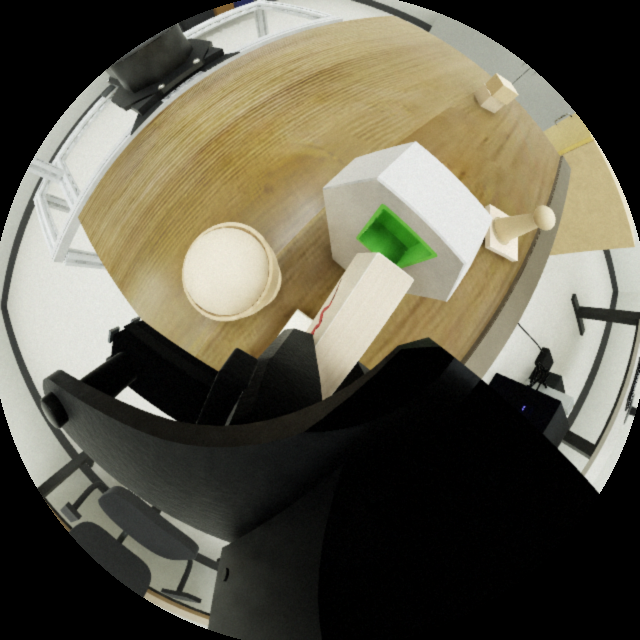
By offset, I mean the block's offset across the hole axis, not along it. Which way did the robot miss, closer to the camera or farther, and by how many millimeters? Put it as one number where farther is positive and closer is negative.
+4.5 mm
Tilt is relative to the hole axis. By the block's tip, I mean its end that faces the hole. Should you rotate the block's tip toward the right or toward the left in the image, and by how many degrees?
Toward the right, 6°
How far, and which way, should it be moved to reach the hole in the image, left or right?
2.5 mm left
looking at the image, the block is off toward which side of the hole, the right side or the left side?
the right side
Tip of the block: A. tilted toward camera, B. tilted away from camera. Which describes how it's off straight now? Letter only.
A
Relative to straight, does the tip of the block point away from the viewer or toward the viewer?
toward
